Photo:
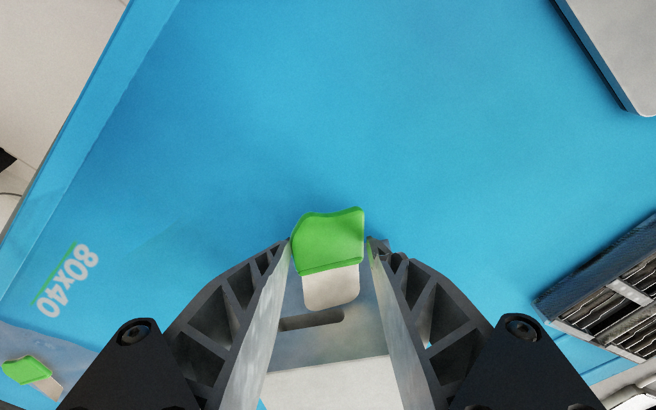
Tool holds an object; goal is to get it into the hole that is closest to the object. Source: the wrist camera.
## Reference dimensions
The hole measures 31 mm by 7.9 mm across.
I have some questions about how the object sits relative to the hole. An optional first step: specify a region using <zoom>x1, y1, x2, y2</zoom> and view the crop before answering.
<zoom>280, 200, 460, 380</zoom>
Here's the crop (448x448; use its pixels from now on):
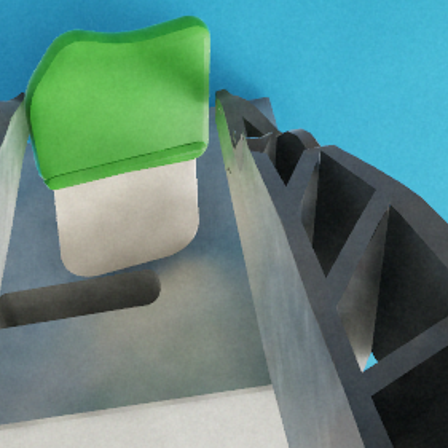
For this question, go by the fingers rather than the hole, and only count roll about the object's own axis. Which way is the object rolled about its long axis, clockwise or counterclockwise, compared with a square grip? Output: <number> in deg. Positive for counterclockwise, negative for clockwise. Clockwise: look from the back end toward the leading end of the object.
16
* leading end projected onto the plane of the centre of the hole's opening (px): [136, 274]
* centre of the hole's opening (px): [74, 298]
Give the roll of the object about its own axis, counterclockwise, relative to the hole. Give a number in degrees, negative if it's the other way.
17
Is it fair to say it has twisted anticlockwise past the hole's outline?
Yes
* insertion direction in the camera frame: [0.24, 0.86, 0.46]
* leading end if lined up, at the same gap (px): [71, 289]
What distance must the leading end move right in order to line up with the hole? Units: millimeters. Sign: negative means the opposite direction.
-11.7
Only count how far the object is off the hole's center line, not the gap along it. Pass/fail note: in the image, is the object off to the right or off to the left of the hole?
Off to the right
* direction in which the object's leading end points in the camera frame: [0.07, 0.88, 0.47]
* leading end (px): [133, 265]
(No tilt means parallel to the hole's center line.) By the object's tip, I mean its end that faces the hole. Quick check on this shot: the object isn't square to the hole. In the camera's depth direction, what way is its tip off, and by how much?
Away from the camera, 3°
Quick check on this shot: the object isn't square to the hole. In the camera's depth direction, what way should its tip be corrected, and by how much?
Toward the camera, 3°
